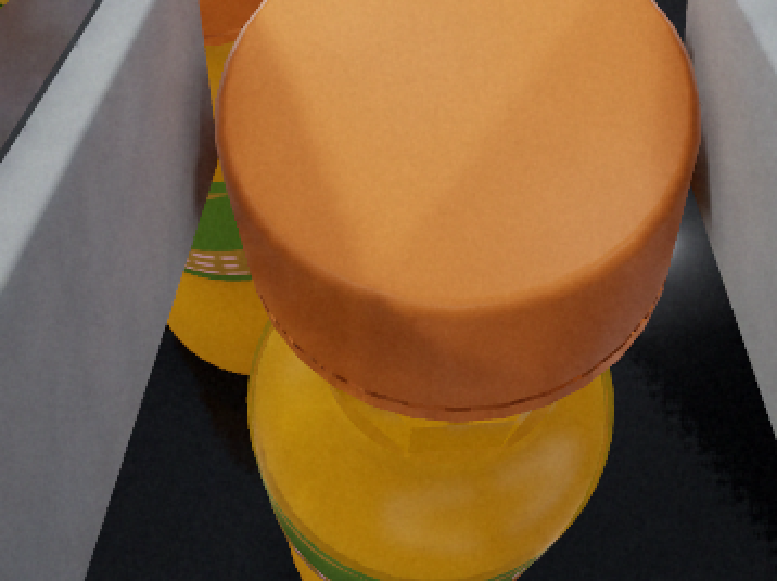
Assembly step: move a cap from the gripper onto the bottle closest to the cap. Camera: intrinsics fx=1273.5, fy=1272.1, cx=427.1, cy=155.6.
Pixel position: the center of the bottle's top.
(452, 304)

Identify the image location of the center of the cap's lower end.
(458, 223)

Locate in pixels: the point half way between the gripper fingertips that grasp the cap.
(443, 44)

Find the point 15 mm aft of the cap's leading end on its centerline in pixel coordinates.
(456, 113)

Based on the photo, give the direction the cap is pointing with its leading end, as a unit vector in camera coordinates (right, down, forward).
[0.03, 0.53, 0.85]

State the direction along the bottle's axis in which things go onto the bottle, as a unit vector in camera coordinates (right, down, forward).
[-0.05, 0.41, 0.91]

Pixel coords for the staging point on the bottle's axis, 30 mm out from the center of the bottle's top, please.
(477, 192)

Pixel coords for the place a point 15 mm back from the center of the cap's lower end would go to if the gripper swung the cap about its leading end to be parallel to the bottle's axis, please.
(475, 140)

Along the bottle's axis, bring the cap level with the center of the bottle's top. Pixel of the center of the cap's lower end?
(433, 348)

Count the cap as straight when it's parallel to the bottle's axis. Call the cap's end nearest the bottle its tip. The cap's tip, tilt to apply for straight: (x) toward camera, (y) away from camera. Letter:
y

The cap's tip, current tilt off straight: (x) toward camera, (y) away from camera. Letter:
x

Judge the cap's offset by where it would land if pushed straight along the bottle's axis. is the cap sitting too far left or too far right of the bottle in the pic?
too far left

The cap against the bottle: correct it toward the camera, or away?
away

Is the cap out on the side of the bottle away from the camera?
No

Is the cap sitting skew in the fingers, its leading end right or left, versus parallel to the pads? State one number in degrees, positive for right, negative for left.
0

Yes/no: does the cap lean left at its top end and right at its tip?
yes

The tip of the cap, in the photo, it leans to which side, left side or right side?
right
